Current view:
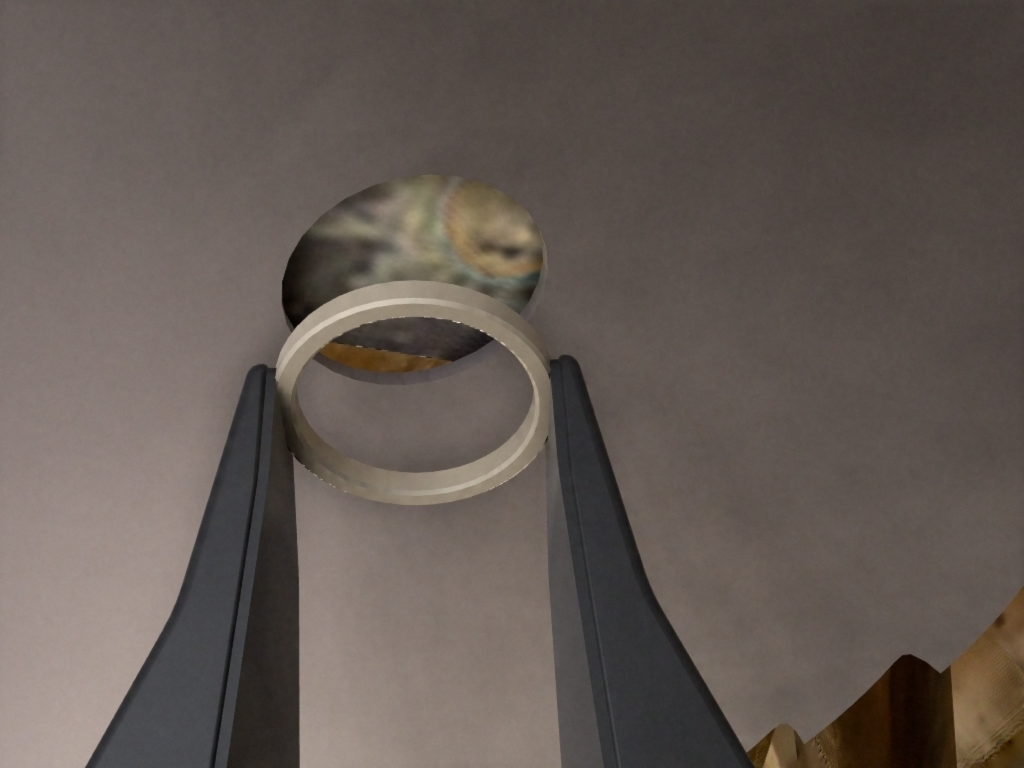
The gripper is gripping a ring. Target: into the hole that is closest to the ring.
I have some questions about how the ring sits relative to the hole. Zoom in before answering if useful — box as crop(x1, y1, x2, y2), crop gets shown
crop(160, 170, 630, 640)
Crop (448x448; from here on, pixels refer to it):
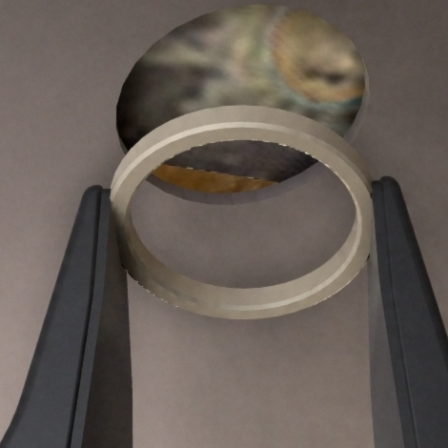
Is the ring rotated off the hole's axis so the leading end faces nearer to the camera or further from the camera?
further
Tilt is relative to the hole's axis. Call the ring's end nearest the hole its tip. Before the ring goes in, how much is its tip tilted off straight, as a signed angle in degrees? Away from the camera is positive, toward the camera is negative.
+4°
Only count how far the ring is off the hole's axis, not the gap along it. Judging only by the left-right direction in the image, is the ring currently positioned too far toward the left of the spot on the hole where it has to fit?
Yes
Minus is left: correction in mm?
3 mm
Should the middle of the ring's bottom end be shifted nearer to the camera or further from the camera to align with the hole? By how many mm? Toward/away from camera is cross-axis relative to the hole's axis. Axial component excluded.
nearer, 4 mm
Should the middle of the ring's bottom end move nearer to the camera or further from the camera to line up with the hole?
nearer
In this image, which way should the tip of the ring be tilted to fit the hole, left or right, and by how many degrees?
Left, 10 degrees
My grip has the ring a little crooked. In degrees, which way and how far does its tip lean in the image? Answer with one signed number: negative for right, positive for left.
-10°
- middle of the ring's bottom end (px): [244, 210]
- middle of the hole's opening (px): [245, 111]
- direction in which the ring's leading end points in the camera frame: [-0.05, -0.68, 0.74]
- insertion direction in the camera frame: [-0.24, -0.69, 0.68]
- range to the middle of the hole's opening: 14.0 cm
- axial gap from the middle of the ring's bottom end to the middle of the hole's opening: 12 mm
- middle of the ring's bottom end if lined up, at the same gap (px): [265, 180]
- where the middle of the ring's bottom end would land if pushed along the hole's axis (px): [225, 140]
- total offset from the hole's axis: 5 mm
